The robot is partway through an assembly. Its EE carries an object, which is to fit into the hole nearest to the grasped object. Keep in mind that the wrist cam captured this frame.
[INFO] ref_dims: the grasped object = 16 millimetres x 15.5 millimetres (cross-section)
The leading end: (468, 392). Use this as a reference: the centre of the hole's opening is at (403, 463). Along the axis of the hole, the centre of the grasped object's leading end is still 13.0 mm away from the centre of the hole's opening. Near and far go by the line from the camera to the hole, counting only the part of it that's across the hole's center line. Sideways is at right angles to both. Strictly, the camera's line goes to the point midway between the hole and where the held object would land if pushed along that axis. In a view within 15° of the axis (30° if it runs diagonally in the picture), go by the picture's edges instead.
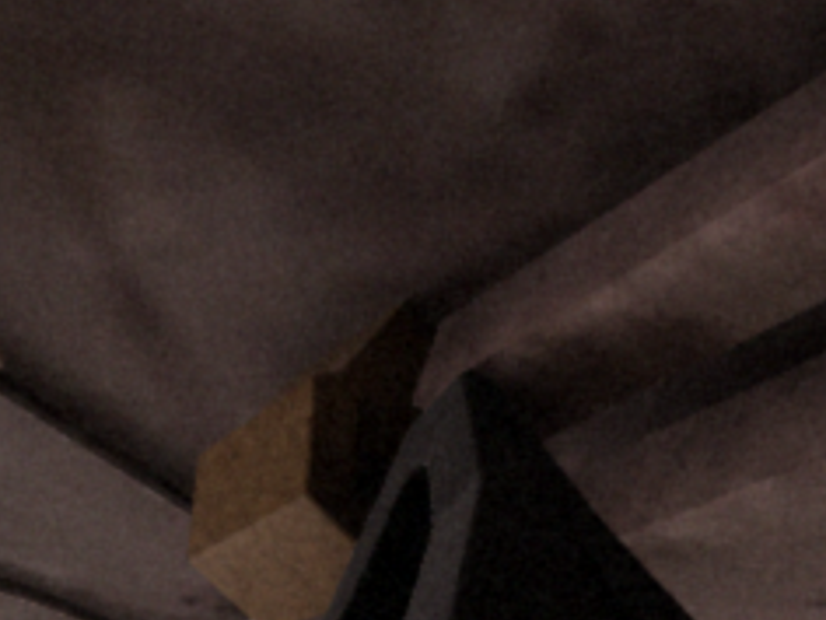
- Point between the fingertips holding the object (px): (450, 402)
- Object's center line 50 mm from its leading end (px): (739, 237)
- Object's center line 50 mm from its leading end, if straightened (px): (738, 237)
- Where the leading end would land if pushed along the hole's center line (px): (414, 423)
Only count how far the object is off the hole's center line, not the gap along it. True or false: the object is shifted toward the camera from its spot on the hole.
False
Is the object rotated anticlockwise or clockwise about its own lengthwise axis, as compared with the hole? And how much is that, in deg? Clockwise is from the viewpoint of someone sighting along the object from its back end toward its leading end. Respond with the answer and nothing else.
Clockwise, 18°
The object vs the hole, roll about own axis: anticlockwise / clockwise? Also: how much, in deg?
Clockwise, 18°
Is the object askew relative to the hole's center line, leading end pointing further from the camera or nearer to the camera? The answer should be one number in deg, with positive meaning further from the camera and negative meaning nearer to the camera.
0
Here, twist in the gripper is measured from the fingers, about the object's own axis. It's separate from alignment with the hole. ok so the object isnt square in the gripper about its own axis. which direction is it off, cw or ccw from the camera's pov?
cw
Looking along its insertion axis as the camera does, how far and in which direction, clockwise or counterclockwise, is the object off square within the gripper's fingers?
It's 8° clockwise off square in the fingers.
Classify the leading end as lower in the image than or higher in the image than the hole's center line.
Higher
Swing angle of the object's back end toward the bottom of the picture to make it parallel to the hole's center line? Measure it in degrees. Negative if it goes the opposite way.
0
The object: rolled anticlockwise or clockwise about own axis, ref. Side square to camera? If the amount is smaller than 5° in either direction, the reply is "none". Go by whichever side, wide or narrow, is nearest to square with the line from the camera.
Anticlockwise
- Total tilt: 0°
